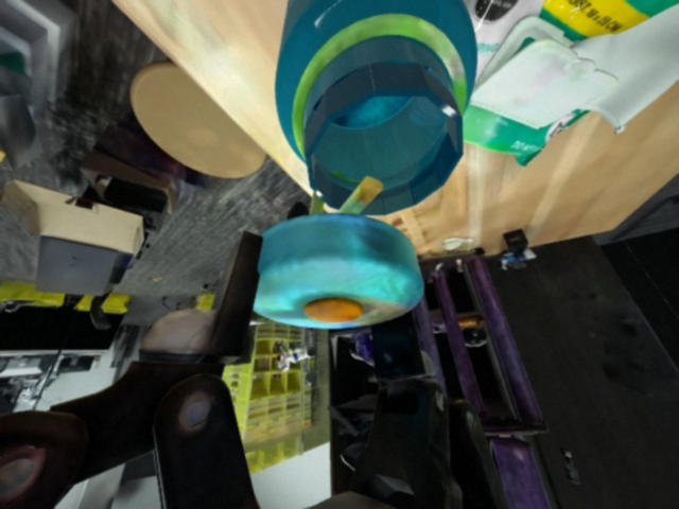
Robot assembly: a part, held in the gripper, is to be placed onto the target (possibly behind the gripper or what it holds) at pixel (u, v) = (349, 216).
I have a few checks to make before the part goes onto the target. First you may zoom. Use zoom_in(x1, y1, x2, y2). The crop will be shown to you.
zoom_in(170, 130, 410, 370)
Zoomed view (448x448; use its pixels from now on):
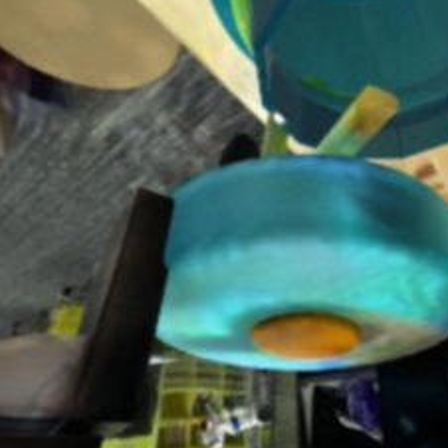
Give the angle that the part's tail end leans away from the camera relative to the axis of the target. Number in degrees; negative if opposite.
-8
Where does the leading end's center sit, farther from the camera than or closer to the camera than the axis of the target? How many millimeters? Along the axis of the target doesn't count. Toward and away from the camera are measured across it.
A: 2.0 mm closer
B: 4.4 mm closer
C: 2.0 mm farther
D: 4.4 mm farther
A
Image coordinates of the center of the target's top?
[335, 160]
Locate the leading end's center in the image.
[305, 257]
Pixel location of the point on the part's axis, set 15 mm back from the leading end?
[306, 318]
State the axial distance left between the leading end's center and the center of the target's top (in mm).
28.6
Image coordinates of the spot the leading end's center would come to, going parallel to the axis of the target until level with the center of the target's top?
[302, 157]
